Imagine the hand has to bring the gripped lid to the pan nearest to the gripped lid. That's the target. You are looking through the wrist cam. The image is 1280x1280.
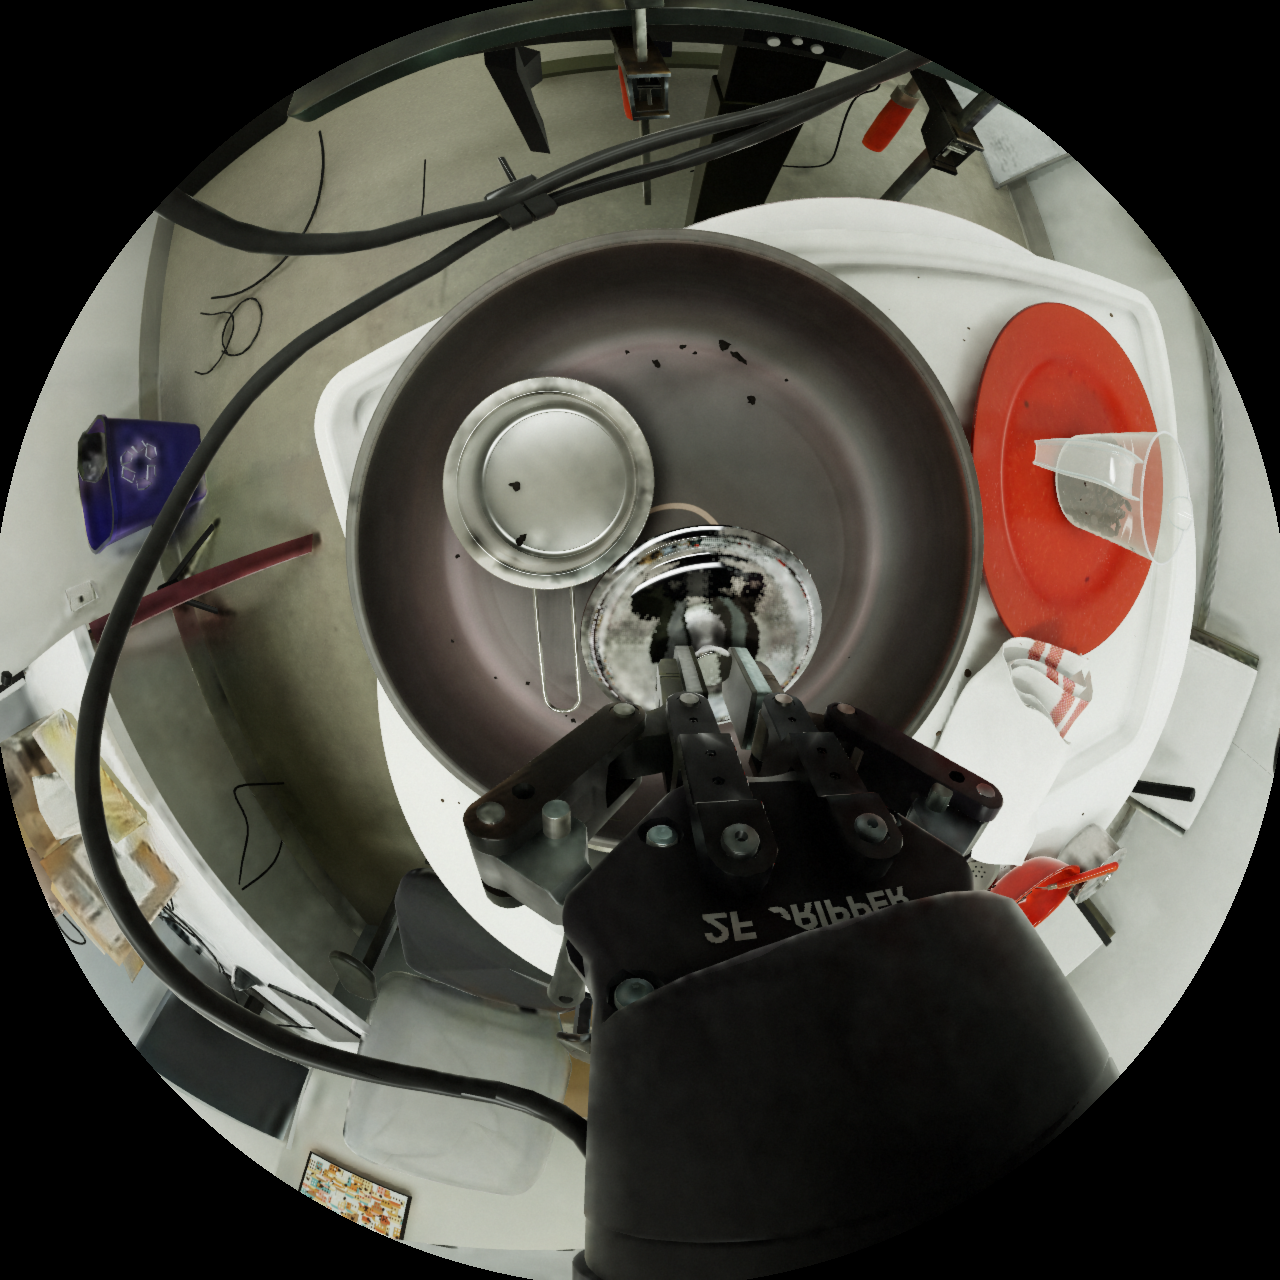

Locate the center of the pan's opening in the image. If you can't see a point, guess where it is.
[676, 589]
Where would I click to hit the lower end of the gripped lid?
[704, 640]
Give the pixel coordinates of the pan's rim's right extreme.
[975, 513]
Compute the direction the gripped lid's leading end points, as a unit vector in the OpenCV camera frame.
[-0.03, -0.58, 0.81]
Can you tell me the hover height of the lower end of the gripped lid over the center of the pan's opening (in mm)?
13.7
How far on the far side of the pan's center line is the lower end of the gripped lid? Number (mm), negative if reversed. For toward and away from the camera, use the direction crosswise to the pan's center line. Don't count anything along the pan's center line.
19.0
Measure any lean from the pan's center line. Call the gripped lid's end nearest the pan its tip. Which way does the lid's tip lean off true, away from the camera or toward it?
Toward
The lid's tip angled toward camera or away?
toward
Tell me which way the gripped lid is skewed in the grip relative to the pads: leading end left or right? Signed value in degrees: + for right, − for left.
-0.4
